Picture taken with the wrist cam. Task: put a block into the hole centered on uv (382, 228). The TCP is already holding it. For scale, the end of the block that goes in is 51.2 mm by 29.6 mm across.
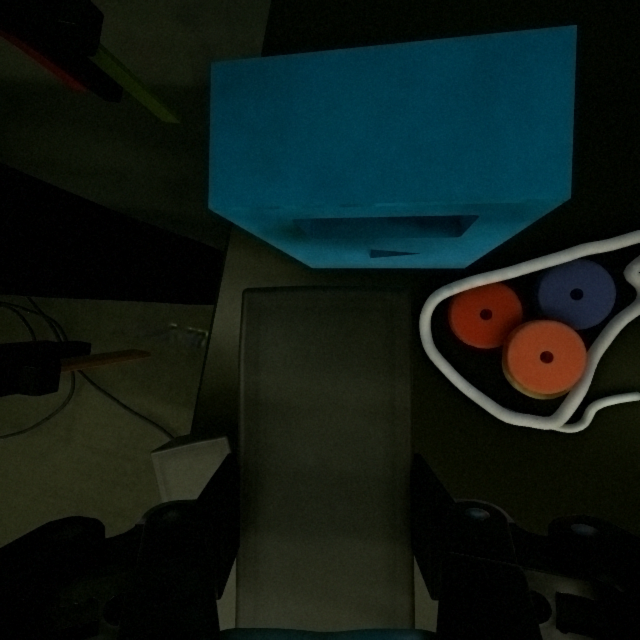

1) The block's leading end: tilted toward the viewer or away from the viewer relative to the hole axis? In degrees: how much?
Away, 5°
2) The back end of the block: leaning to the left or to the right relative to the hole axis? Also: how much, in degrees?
Right, 1°
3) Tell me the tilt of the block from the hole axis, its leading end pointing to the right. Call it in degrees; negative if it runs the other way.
-1
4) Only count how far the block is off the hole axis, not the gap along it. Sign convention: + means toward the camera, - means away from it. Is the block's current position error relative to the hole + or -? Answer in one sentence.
The error is -.
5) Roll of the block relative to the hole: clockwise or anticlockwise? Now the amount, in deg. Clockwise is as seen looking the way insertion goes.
Clockwise, 9°
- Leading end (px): (325, 290)
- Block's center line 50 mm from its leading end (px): (325, 444)
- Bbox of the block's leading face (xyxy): [241, 283, 410, 296]
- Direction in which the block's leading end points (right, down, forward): [0.01, -1.00, 0.06]
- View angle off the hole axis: 78°
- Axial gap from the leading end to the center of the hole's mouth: 20 mm
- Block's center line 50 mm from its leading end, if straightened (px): (322, 441)
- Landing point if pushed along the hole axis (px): (327, 231)
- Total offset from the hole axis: 18 mm
